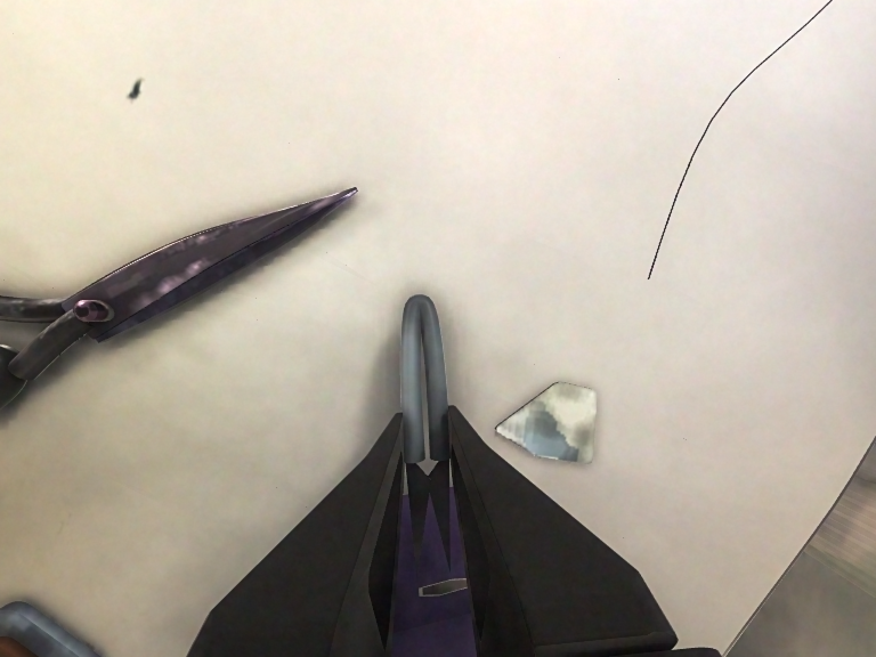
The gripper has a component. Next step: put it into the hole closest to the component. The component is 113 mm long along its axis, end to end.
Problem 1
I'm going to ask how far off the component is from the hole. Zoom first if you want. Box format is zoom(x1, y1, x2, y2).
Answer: zoom(360, 390, 600, 630)
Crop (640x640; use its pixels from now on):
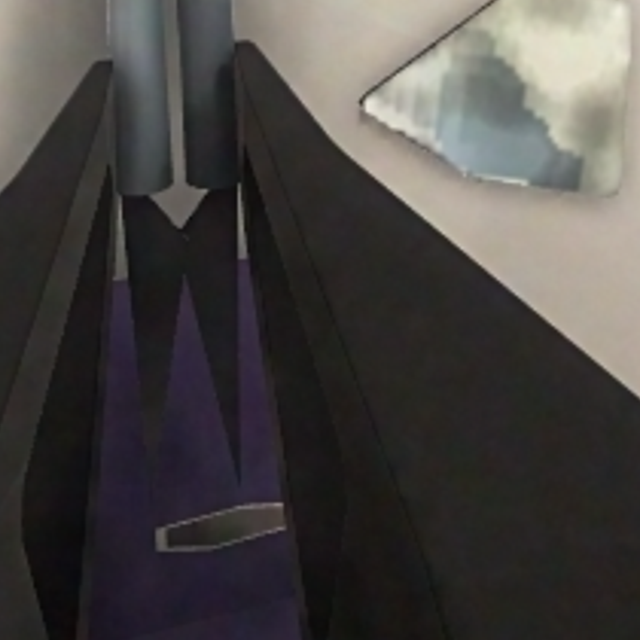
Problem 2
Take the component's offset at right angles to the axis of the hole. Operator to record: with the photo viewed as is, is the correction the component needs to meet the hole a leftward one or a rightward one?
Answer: Rightward
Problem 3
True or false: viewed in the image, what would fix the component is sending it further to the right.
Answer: True
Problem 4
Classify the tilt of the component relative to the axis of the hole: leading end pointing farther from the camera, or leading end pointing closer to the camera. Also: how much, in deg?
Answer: Closer, 16°
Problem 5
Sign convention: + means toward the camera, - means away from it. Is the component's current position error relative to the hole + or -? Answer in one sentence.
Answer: The error is -.
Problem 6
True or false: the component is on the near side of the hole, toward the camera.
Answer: False
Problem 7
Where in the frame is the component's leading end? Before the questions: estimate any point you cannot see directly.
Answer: (195, 495)
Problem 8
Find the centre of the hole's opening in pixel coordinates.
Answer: (228, 526)
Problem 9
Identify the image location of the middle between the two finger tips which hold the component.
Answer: (174, 82)
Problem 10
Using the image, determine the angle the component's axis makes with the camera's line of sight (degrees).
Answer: 57°
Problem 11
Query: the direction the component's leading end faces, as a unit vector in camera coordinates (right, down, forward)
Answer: [0.06, 0.98, -0.18]
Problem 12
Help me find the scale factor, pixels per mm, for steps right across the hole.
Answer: 7.1
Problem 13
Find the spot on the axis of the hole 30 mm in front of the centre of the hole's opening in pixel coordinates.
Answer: (217, 330)
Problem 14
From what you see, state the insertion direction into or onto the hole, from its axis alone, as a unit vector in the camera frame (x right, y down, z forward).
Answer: [0.05, 0.99, 0.10]
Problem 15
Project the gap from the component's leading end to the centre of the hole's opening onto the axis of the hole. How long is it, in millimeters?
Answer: 2.6 mm
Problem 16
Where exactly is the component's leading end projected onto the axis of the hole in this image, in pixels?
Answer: (227, 509)
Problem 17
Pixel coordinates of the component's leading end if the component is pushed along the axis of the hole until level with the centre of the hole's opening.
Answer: (196, 511)
